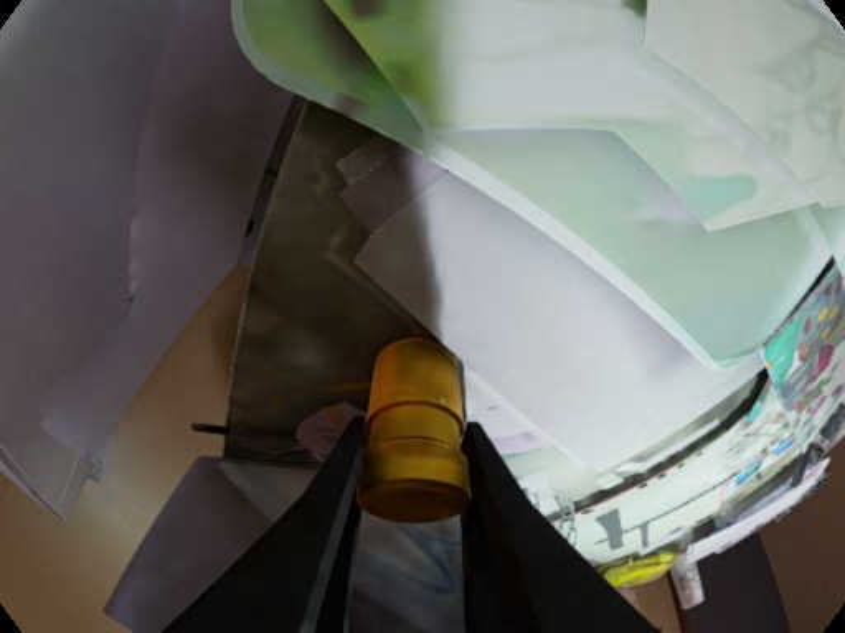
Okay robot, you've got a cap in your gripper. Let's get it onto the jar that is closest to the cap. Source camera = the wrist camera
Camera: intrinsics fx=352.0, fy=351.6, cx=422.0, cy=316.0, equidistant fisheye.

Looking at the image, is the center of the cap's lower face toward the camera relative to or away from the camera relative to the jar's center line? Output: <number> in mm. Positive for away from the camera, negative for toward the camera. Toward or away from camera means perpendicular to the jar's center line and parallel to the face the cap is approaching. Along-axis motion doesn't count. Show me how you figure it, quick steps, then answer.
Leading end at [414, 467], jar at [414, 462]
Gap along the axis ≈ 0.5 mm
Pushed straight on, it lands at [414, 466]
Its miss has a component of 4.1 px away from the camera
Scale that way ≈ 1.87 px/mm
Offset = 4.1 / 1.87 = 2.2 mm
=> 2.2
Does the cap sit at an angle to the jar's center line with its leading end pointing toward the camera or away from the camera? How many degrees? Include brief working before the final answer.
Leading end at [414, 467]
10 mm back along its center line: [413, 501]
If it were straight, that would be at [413, 501]
The difference has a component of 0.1 px toward the camera
At about 1.59 px/mm, that's 0.1 / 1.59 = 0.1 mm
Its tail end leans asin(0.1 / 10) = 1° that way, so its leading end points away from the camera
=> Away, 1°
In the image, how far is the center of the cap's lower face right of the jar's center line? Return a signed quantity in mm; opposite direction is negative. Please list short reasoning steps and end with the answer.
Leading end at [414, 467], jar at [414, 462]
Gap along the axis ≈ 0.5 mm
Pushed straight on, it lands at [414, 466]
Its miss has a component of 0.3 px left
Scale that way ≈ 3.79 px/mm
Offset = 0.3 / 3.79 = 0.1 mm
=> -0.1
